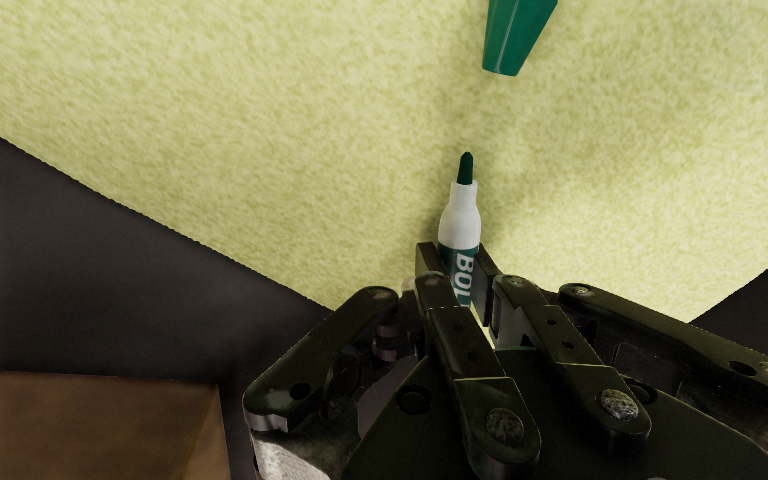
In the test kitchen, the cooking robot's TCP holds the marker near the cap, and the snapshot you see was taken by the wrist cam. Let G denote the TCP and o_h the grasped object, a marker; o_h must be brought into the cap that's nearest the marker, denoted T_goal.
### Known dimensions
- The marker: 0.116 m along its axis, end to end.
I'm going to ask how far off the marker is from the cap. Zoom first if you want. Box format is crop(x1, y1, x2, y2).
crop(360, 30, 590, 260)
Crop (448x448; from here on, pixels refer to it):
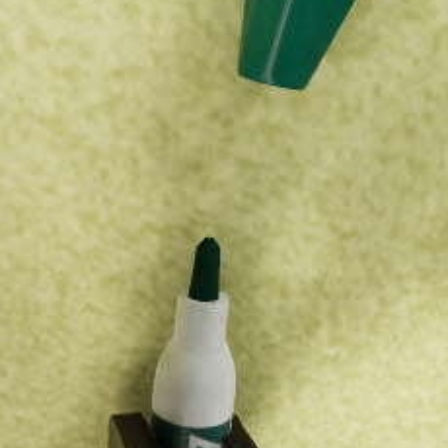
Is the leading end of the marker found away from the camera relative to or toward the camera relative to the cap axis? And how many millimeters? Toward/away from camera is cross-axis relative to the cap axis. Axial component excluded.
Hard to tell from this view: probably between 9.0 mm toward and 8.0 mm away. I'd look again from closer, or from another side.
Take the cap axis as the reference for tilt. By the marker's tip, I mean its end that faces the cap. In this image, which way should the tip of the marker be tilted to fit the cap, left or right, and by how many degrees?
Right, 11 degrees
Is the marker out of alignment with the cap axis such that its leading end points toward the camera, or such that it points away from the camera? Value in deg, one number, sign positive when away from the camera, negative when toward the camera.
+1
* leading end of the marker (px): x=209, y=237
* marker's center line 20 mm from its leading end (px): x=199, y=333
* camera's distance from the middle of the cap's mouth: 14.5 cm
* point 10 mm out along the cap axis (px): x=251, y=140
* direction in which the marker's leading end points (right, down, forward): [0.00, -0.88, -0.47]
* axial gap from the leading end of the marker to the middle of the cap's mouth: 28.5 mm
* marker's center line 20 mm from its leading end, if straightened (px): x=180, y=329
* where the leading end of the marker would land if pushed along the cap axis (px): x=258, y=80
